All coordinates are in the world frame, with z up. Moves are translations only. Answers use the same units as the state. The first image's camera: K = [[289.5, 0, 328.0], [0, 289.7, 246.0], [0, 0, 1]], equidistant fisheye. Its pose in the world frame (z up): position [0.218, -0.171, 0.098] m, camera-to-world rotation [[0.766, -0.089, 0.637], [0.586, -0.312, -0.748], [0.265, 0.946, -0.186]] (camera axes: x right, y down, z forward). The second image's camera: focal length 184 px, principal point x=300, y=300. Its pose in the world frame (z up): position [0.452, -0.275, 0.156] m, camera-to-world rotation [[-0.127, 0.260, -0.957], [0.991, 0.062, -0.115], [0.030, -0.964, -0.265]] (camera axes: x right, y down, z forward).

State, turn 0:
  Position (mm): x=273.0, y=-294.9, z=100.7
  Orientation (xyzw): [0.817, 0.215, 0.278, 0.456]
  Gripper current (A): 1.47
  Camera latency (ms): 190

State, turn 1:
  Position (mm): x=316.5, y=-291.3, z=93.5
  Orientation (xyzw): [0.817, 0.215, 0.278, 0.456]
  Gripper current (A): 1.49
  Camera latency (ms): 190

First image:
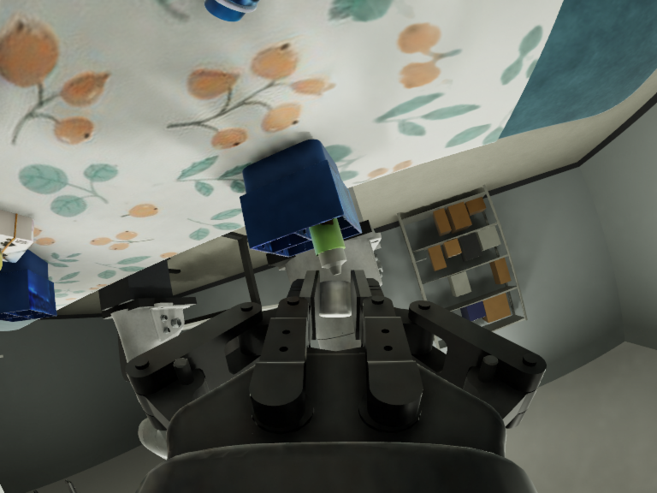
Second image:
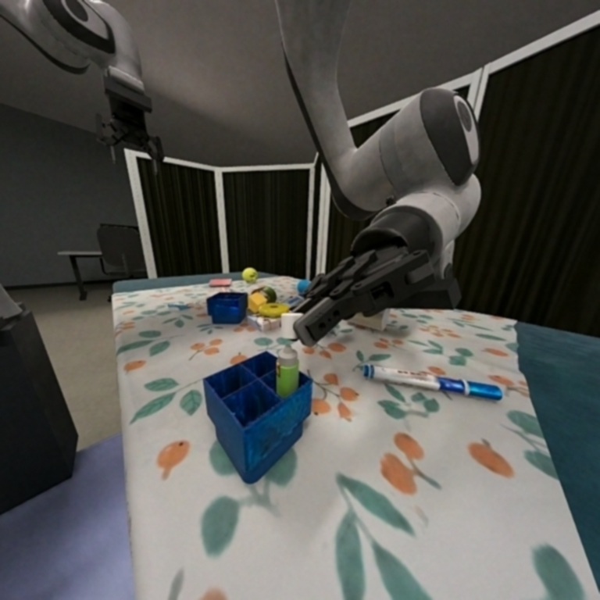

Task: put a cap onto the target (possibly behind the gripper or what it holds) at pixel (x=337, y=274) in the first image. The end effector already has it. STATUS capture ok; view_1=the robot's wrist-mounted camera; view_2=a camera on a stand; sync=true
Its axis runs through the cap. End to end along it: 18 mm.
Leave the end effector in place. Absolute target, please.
x=316.5, y=-291.3, z=93.5

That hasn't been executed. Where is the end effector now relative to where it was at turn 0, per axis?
x=43.5, y=3.6, z=-7.2
